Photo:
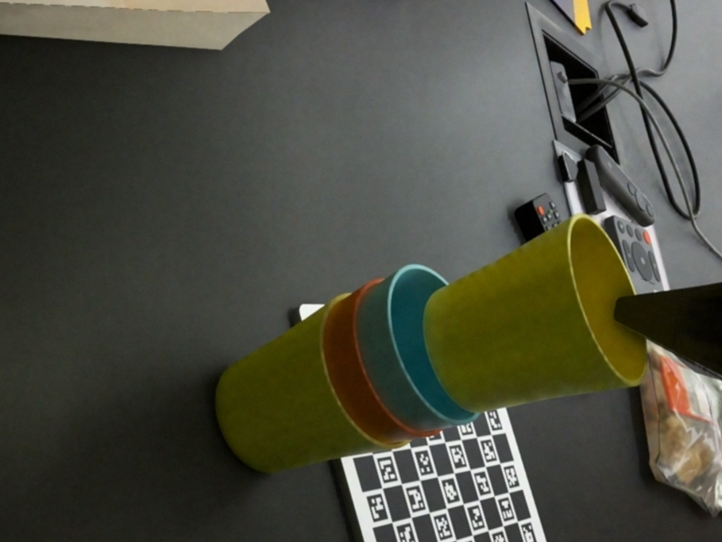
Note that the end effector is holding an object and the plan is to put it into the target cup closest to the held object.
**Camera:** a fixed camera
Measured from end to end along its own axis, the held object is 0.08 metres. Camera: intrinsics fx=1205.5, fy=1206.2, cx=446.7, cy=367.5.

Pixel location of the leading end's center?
(453, 353)

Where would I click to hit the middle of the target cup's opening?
(440, 343)

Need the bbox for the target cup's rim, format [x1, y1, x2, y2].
[391, 268, 485, 420]

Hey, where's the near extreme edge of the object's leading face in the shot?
(427, 364)

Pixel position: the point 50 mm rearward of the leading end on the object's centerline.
(549, 320)

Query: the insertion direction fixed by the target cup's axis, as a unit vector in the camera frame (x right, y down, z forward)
[-0.81, 0.31, 0.50]

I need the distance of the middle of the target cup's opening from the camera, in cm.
55.9 cm

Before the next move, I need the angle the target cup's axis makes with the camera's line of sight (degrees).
60°

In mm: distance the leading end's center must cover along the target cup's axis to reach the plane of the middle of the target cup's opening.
3.2 mm

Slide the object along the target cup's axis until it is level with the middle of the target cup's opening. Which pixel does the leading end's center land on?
(448, 355)

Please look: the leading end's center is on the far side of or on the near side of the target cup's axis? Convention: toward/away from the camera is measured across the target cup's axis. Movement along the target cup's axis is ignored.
Far side

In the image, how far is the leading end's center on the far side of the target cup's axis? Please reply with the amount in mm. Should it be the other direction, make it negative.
+2.8

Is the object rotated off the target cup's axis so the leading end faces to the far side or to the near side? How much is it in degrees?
Near side, 3°

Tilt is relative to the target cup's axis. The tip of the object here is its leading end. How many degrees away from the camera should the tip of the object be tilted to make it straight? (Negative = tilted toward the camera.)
3°

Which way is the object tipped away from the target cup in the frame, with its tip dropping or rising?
rising

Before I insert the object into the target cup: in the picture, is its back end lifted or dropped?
Dropped

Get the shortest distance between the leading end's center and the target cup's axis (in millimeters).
7.1 mm
